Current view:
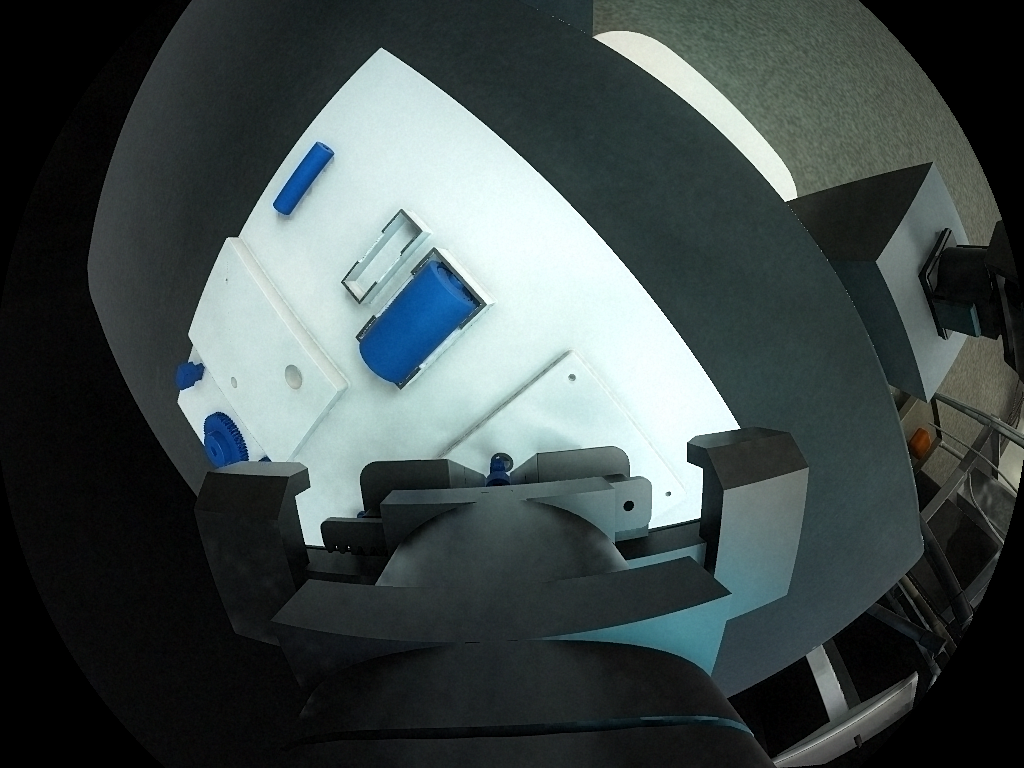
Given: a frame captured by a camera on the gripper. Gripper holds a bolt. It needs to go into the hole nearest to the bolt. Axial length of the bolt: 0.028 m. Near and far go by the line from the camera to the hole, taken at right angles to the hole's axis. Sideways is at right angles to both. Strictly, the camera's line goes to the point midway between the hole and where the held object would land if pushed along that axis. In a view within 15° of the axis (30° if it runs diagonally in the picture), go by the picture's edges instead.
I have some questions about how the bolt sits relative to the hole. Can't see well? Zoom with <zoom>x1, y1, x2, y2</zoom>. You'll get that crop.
<zoom>440, 420, 540, 520</zoom>
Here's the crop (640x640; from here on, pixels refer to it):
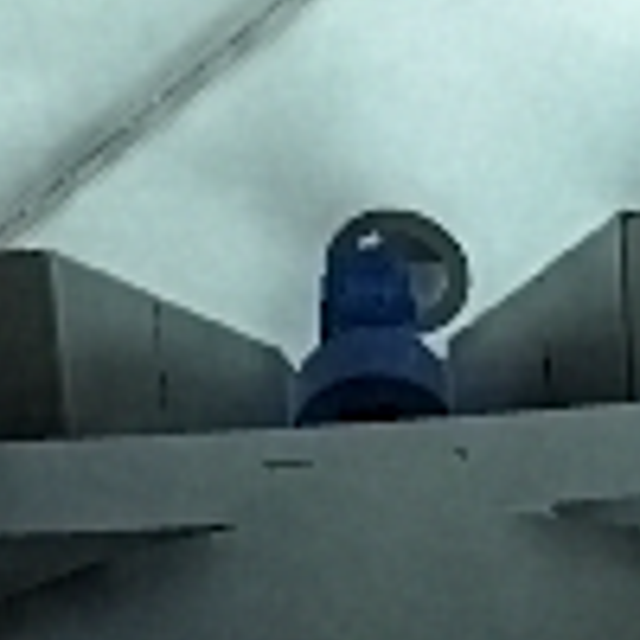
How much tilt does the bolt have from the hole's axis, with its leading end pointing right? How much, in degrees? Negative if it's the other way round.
-10
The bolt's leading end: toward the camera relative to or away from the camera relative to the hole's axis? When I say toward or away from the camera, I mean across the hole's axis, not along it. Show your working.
Leading end at (368, 287), hole at (397, 274)
Gap along the axis ≈ 7.3 mm
Pushed straight in, it lands at (385, 247)
Its miss has a component of 20.3 px toward the camera
Scale that way ≈ 9.65 px/mm
Offset = 20.3 / 9.65 = 2.1 mm
So: toward
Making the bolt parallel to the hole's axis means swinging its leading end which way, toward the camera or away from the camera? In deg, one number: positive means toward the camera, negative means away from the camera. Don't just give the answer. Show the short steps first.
Leading end at (368, 287)
20 mm back along its center line: (372, 396)
If it were straight, that would be at (314, 412)
The difference has a component of 32.8 px toward the camera
At about 10.49 px/mm, that's 32.8 / 10.49 = 3.1 mm
Its rear end leans asin(3.1 / 20) = 9° that way, so its leading end points away from the camera
So: +9
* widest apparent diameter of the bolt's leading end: 95 px
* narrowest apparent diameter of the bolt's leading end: 85 px
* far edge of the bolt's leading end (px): (352, 328)
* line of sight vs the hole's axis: 32 degrees
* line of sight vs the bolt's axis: 25 degrees
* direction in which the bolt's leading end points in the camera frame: [-0.05, -0.21, 0.98]
